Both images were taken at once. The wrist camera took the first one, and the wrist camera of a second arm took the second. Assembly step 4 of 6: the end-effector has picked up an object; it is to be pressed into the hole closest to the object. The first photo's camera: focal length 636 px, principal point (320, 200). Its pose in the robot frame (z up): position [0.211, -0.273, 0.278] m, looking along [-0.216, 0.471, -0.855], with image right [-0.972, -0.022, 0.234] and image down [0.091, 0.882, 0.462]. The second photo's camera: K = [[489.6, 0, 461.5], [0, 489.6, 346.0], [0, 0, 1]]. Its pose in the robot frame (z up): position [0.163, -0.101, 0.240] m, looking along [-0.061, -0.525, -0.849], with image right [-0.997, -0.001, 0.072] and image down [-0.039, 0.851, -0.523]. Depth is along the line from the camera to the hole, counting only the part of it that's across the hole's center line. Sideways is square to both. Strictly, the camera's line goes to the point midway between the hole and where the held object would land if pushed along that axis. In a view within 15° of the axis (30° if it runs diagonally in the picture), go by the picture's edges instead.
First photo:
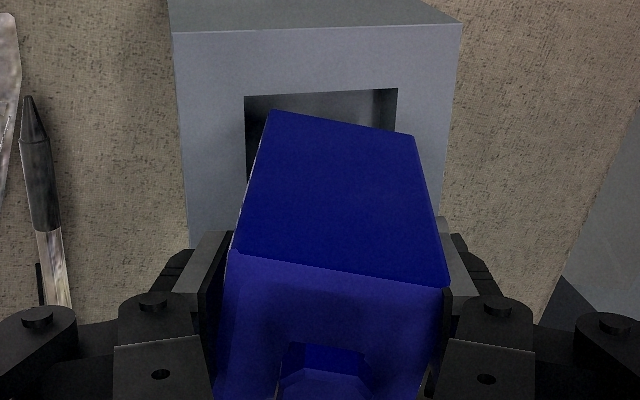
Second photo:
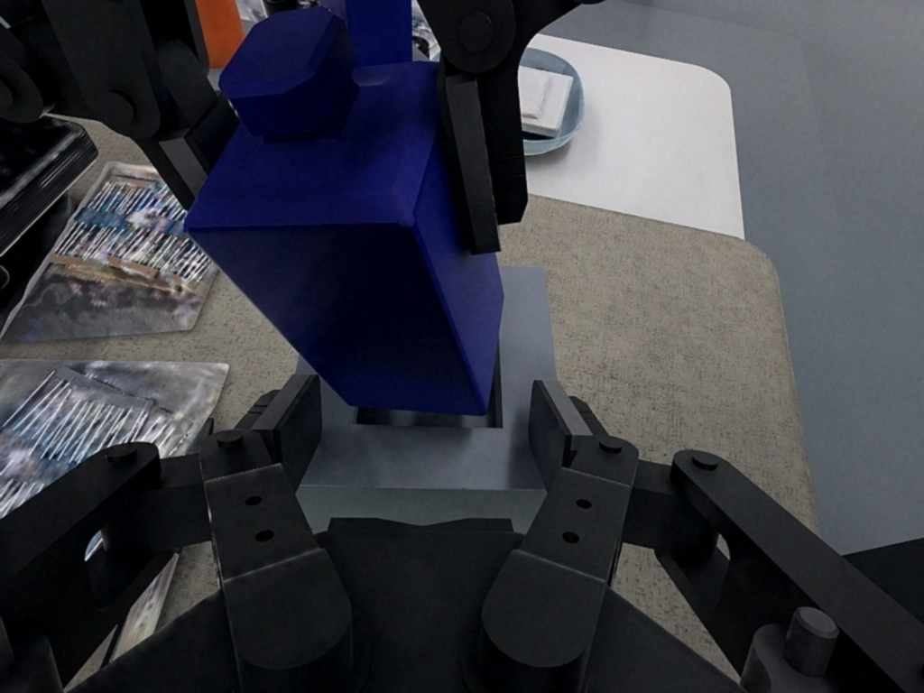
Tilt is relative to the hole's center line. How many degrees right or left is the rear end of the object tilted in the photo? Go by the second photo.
15° left.

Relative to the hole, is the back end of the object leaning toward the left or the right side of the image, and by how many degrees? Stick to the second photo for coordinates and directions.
Toward the left side, 15 degrees

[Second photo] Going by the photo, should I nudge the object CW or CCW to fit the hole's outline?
Nudge it 9° CCW.

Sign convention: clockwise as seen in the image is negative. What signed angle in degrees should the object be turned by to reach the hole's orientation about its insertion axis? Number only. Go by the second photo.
9

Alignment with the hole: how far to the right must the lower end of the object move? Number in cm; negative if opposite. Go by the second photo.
0.02

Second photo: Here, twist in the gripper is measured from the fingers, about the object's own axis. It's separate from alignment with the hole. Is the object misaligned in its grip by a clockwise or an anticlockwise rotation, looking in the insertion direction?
Clockwise

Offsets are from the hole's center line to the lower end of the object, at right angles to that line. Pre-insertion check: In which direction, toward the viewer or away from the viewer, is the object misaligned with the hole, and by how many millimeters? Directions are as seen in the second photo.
Toward the viewer, 2.5 mm

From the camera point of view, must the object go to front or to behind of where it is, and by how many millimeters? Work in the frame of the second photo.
To behind, 2.5 mm

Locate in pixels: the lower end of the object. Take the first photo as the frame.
(328, 185)

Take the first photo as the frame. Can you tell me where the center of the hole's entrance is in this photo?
(321, 163)

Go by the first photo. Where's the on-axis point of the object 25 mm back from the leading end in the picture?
(327, 226)

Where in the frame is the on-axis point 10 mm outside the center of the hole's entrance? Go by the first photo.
(328, 177)

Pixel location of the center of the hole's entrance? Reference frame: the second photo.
(429, 359)

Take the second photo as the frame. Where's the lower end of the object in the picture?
(428, 348)

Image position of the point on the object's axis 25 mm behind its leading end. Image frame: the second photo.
(406, 303)

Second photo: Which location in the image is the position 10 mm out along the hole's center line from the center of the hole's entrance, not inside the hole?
(429, 344)

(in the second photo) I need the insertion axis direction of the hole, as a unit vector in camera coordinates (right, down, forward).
[-0.07, 0.52, 0.85]

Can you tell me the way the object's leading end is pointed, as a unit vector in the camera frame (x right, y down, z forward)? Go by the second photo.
[0.19, 0.51, 0.84]

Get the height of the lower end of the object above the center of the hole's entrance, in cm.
1.12

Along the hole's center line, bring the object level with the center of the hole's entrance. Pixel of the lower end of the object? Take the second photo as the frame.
(428, 365)

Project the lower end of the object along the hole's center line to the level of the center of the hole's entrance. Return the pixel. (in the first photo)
(320, 170)
